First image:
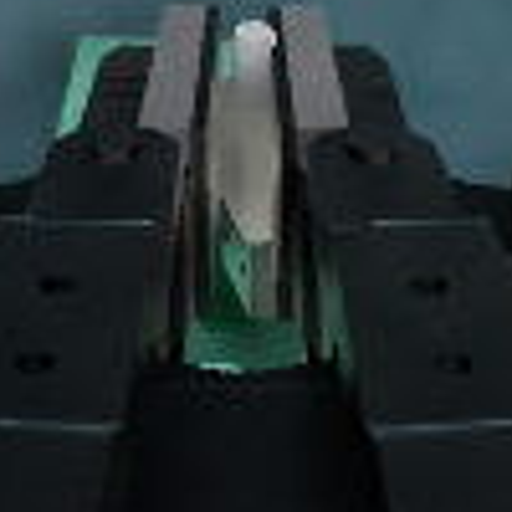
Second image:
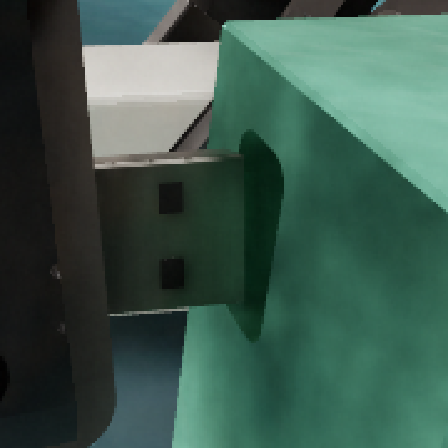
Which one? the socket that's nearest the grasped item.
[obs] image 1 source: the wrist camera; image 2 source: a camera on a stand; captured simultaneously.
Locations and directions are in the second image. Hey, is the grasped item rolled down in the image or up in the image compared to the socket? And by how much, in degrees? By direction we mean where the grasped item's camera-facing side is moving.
17 degrees up
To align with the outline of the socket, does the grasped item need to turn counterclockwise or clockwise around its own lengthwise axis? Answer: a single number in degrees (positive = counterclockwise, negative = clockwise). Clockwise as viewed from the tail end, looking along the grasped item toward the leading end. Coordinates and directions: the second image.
-17
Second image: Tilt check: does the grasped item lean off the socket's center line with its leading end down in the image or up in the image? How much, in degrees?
1 degree up
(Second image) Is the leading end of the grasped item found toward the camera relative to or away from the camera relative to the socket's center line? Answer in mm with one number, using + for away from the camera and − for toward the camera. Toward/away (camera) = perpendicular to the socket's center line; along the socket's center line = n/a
+2.6
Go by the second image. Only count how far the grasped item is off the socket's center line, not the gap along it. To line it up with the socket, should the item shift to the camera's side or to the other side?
the camera's side
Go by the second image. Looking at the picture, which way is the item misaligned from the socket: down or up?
Up
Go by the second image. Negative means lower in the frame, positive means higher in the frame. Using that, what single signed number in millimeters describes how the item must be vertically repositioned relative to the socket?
-1.1 mm
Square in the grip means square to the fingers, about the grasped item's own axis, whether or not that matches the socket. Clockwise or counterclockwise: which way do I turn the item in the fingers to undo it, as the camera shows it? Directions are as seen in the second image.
clockwise
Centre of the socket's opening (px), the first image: (230, 289)
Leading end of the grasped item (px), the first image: (253, 286)
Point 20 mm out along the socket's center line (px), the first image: (232, 160)
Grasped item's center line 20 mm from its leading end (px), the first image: (253, 156)
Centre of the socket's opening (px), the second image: (250, 237)
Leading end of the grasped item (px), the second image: (233, 224)
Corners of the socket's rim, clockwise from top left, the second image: (243, 119), (287, 166), (257, 355), (219, 295)
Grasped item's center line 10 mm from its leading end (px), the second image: (113, 233)
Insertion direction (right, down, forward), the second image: [0.99, -0.05, 0.13]
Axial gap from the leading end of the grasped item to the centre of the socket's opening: 0.3 mm
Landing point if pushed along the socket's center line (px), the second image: (236, 224)
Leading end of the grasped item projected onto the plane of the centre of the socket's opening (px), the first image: (253, 287)
